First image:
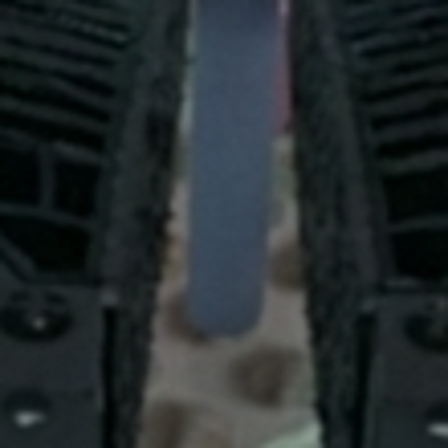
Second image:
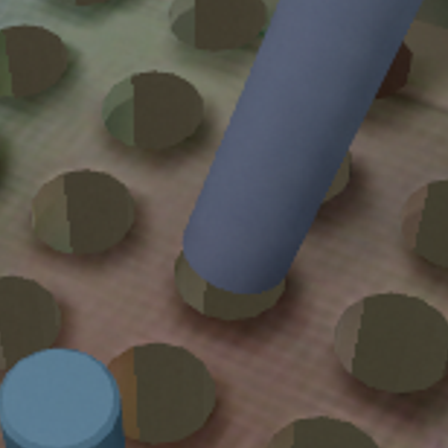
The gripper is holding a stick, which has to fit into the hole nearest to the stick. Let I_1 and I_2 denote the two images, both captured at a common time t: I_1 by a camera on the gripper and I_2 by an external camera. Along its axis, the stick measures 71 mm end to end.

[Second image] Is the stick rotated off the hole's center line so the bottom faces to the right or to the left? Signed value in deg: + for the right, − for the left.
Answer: -14
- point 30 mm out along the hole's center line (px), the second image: [242, 14]
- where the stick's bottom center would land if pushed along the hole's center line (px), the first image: [224, 320]

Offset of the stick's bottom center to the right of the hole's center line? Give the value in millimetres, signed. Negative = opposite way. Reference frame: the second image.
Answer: 0.3
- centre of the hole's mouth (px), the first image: [222, 317]
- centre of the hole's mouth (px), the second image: [230, 273]
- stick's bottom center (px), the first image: [224, 304]
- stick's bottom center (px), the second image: [235, 252]
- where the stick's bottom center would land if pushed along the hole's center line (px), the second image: [234, 268]
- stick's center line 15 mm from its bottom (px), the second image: [296, 117]

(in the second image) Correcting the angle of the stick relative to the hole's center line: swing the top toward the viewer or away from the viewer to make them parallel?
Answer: toward

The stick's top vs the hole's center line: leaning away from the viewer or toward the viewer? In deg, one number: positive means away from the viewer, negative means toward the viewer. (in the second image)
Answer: 8

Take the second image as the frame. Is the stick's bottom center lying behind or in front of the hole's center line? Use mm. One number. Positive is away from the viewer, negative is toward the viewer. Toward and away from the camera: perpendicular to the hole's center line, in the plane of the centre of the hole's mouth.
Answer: 0.4
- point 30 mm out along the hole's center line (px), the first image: [227, 109]
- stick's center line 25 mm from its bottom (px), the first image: [230, 183]
